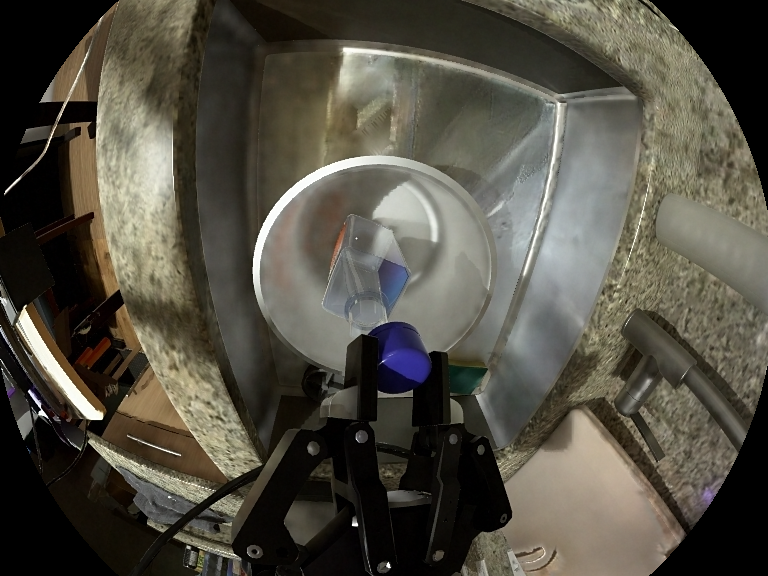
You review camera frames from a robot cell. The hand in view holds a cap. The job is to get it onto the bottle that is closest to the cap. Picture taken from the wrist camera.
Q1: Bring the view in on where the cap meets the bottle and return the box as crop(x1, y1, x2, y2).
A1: crop(290, 240, 460, 410)
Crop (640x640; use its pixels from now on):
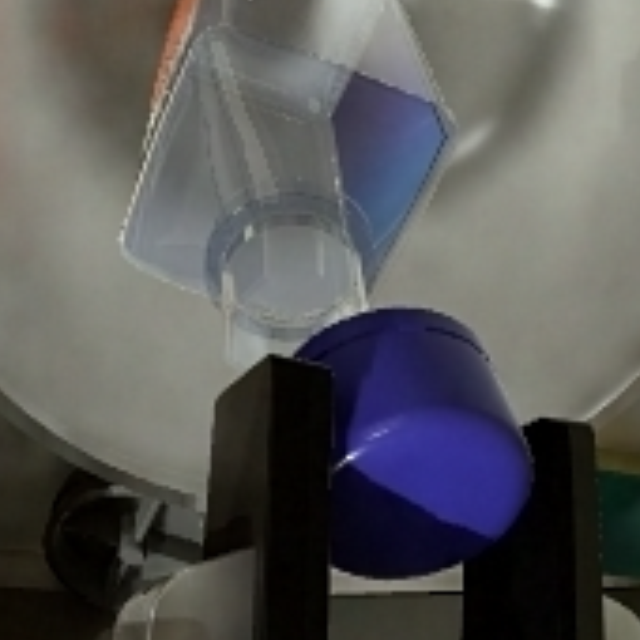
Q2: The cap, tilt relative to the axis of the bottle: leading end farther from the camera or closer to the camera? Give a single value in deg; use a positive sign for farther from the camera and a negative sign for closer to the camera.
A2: -3
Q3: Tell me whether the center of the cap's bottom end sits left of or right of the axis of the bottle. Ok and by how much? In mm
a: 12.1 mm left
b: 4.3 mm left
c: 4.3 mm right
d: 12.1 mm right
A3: d
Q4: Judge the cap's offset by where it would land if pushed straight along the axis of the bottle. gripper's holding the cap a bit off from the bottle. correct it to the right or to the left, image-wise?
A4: to the left
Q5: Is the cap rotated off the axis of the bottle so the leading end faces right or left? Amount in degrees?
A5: Left, 6°
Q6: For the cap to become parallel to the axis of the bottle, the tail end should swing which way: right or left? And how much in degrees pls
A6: Left, 6°
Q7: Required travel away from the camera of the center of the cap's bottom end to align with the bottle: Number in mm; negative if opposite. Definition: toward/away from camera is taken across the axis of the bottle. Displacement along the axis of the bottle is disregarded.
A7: 9.5
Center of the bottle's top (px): (294, 335)
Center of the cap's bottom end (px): (382, 397)
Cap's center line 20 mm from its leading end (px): (417, 502)
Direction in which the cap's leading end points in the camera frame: [-0.20, -0.49, 0.85]
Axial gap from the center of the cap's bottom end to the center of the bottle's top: 29.8 mm
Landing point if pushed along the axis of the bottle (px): (362, 280)
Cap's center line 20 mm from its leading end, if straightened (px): (400, 500)
